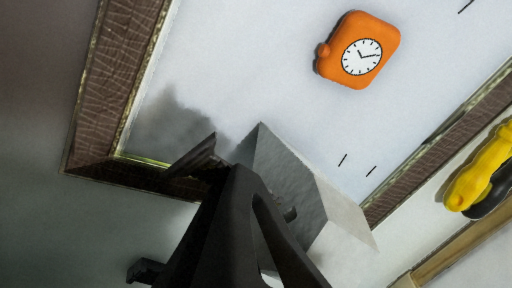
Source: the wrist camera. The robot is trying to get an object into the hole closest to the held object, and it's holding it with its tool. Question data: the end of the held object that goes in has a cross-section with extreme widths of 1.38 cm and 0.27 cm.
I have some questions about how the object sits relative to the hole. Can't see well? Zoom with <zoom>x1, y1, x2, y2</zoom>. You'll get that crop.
<zoom>180, 118, 350, 288</zoom>
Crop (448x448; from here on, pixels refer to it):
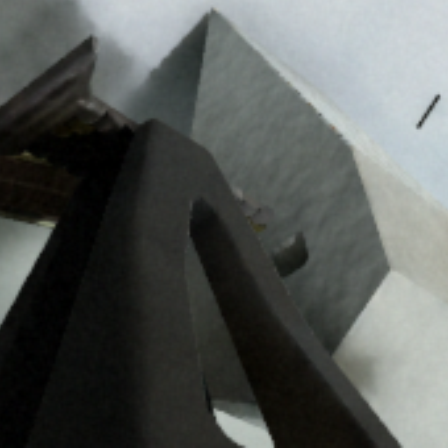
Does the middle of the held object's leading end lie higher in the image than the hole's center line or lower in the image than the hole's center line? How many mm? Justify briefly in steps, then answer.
Leading end at [253, 233], hole at [268, 270]
Gap along the axis ≈ 7.5 mm
Pushed straight in, it lands at [279, 249]
Its miss has a component of 23.5 px toward the top of the picture
Scale that way ≈ 5.47 px/mm
Offset = 23.5 / 5.47 = 4.3 mm
Final answer: 4.3 mm higher
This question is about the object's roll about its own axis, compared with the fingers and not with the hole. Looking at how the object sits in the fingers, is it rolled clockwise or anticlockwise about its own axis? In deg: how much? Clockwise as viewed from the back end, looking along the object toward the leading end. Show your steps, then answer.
Across its leading end, its midline runs from [228, 248] to [278, 218]
Square in the fingers, that would run from [228, 247] to [278, 219]
So it's rolled about 1° anticlockwise
Final answer: 1 degree anticlockwise
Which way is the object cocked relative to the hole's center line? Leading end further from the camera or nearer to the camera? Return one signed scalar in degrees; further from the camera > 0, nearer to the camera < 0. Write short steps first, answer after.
If it were straight, the object would be seen about 48° from end-on
It's seen about 47° from end-on
Its back end leans 48 - 47 = 1° nearer to the camera, so its leading end points further from the camera
Final answer: 1
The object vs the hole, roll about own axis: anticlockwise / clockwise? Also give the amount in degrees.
4 degrees clockwise
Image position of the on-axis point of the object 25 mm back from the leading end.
[156, 179]
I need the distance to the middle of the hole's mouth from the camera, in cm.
18.4 cm
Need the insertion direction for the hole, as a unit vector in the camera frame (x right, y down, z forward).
[0.67, 0.48, 0.56]
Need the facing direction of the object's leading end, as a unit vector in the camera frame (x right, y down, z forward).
[0.67, 0.46, 0.58]
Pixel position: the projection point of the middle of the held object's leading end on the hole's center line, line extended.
[241, 254]
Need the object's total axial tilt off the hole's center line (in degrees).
2
